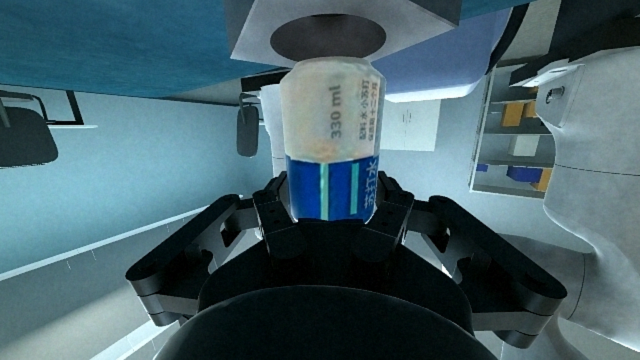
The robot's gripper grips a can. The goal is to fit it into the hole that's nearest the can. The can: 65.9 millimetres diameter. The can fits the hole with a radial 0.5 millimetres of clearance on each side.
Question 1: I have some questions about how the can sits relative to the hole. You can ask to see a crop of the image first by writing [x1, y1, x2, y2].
[100, 0, 460, 360]
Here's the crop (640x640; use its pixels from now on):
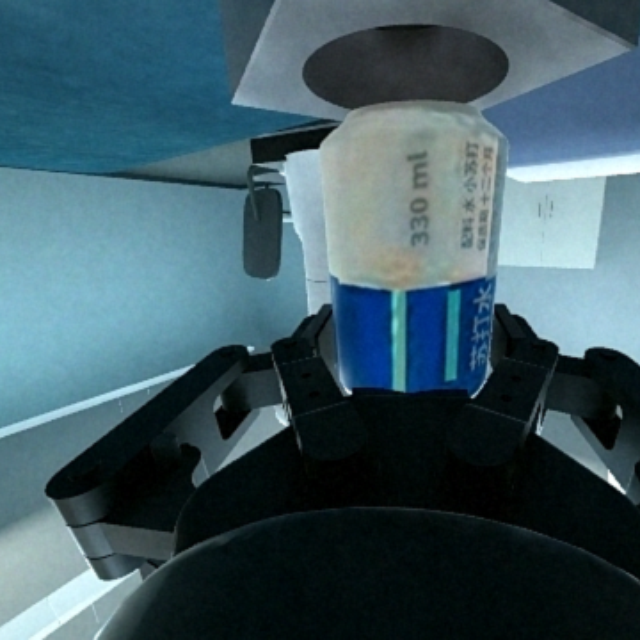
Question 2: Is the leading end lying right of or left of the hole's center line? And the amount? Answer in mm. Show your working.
Leading end at (412, 117), hole at (404, 82)
Gap along the axis ≈ 10.3 mm
Pushed straight in, it lands at (412, 83)
Its miss has a component of 8.1 px right
Scale that way ≈ 2.95 px/mm
Offset = 8.1 / 2.95 = 2.7 mm
=> 2.7 mm right
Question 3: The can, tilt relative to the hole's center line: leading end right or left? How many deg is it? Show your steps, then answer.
Leading end at (412, 117)
50 mm back along its center line: (412, 260)
If it were straight, that would be at (412, 261)
The difference has a component of 0.8 px left
At about 2.54 px/mm, that's 0.8 / 2.54 = 0.3 mm
Its rear end leans asin(0.3 / 50) = 0° that way
=> 0°
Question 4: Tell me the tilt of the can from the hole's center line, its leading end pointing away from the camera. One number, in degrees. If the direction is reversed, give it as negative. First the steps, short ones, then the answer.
If it were straight, the can would be seen about 74° from end-on
It's seen about 80° from end-on
Its rear end leans 80 - 74 = 6° away from the camera, so its leading end points towards the camera
=> -6
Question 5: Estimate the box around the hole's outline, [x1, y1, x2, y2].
[302, 24, 509, 114]
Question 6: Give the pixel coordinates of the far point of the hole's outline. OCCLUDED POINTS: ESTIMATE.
(405, 114)
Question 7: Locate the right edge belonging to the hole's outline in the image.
(505, 77)
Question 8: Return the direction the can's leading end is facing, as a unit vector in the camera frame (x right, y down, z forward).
[-0.02, -0.94, -0.35]
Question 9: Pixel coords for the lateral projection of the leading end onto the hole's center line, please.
(404, 116)
